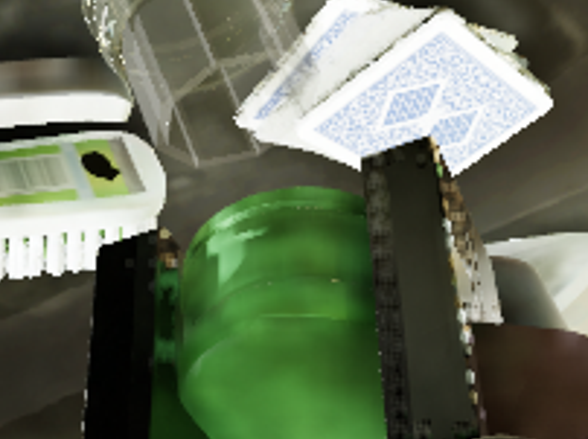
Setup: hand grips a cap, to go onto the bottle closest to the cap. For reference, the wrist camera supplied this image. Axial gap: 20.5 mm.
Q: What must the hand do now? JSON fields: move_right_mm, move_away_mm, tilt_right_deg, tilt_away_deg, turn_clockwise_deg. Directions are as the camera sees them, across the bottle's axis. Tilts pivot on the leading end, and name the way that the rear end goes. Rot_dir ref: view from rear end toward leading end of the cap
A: {"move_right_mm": 0.6, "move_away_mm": -2.2, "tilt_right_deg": 15, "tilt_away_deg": 17, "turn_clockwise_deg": 0}
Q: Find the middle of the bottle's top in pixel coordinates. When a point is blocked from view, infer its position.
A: (237, 111)
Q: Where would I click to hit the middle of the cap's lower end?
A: (300, 270)
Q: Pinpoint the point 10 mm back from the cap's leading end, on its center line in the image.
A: (304, 343)
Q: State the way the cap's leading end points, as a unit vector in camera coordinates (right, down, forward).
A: [0.01, -0.75, 0.67]
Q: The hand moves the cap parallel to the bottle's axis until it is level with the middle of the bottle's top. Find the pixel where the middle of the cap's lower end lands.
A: (237, 123)
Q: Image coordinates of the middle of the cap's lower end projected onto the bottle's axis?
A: (301, 259)
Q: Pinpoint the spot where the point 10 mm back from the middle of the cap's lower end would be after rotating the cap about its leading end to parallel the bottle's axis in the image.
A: (334, 350)
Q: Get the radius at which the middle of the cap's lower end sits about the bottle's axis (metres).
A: 0.0023
